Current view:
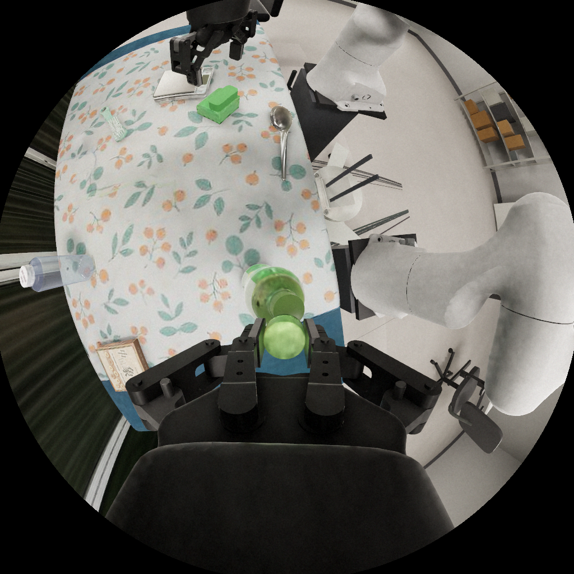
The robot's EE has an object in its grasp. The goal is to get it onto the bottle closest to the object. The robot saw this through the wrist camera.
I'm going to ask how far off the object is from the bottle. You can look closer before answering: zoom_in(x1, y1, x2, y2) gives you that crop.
zoom_in(200, 260, 330, 390)
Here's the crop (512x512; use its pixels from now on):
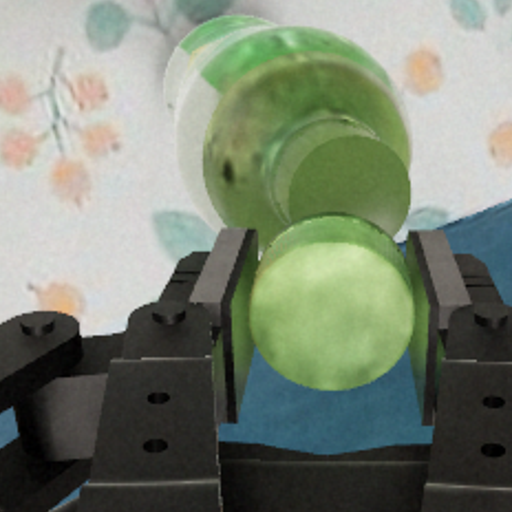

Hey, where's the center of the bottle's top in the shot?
[351, 198]

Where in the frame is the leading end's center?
[332, 285]

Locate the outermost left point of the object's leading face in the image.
[255, 284]

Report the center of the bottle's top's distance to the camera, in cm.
15.7 cm

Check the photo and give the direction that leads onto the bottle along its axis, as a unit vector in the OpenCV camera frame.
[-0.24, -0.15, 0.96]

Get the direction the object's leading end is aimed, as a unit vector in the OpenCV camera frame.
[0.01, -0.15, 0.99]

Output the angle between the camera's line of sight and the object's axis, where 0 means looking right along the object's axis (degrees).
21 degrees

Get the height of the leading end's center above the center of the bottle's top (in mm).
4.3 mm

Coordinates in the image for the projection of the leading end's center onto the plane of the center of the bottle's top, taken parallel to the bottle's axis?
[327, 278]

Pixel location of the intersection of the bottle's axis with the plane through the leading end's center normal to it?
[356, 204]

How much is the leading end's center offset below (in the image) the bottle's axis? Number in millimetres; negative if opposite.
16.3

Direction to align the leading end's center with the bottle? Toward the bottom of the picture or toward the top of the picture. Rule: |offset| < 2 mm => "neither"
Up

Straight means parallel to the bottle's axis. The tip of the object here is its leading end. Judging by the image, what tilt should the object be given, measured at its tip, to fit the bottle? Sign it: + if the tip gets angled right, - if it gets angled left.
-14°

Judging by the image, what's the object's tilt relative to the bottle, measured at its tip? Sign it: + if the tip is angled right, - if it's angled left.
14°

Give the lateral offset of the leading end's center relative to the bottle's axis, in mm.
17.0 mm
